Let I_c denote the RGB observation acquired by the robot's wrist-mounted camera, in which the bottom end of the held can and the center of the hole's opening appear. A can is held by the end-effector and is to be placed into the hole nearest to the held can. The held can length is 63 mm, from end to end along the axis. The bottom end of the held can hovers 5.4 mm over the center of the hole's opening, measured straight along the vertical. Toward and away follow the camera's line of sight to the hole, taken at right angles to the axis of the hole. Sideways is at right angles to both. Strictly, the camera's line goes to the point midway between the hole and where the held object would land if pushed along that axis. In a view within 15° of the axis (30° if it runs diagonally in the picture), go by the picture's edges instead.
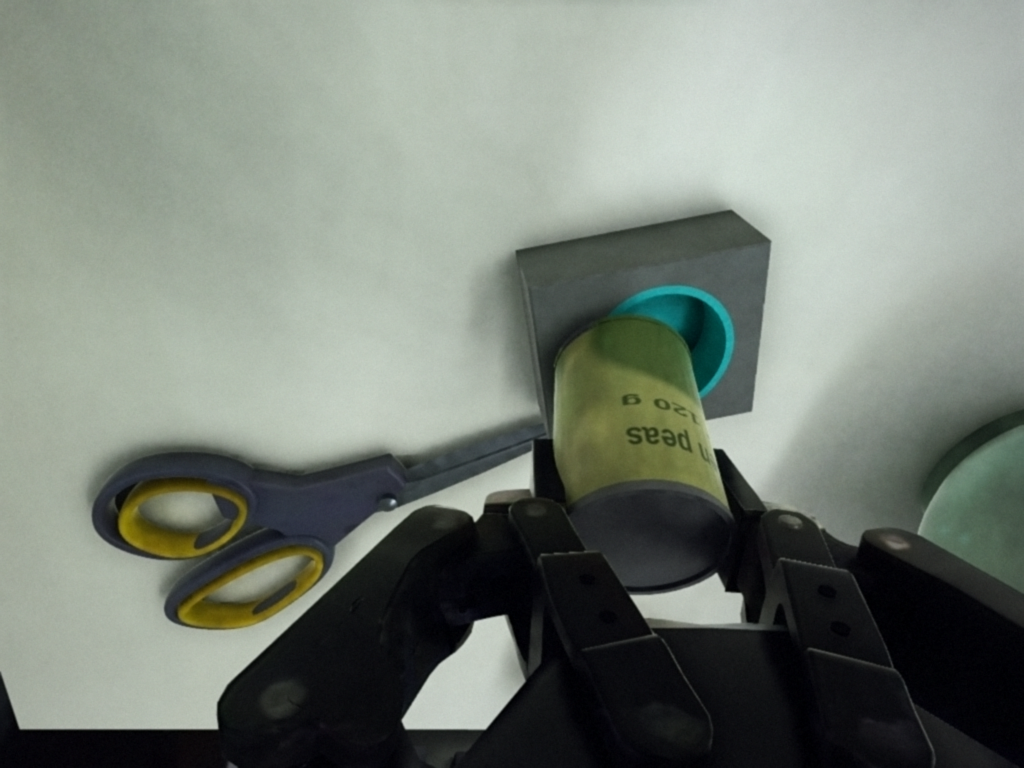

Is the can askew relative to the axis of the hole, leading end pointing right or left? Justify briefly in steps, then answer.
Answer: Leading end at x=621, y=372
50 mm back along its center line: x=640, y=504
If it were straight, that would be at x=678, y=486
The difference has a component of 42.5 px left
At about 4.12 px/mm, that's 42.5 / 4.12 = 10.3 mm
Its back end leans asin(10.3 / 50) = 12° that way, so its leading end points right
So: Right

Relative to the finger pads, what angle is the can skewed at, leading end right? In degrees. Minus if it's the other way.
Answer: 0

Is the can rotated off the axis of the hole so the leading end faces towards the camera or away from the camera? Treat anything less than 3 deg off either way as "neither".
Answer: neither

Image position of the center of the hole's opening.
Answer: x=660, y=356

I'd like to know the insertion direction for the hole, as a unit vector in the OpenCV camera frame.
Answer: [-0.13, -0.57, 0.81]

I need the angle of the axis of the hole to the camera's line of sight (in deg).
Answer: 38

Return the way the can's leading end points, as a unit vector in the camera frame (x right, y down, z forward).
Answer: [0.04, -0.67, 0.74]

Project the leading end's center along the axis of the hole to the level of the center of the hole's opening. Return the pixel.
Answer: x=617, y=362

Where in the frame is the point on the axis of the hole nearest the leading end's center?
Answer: x=665, y=366

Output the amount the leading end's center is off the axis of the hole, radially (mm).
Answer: 14.0
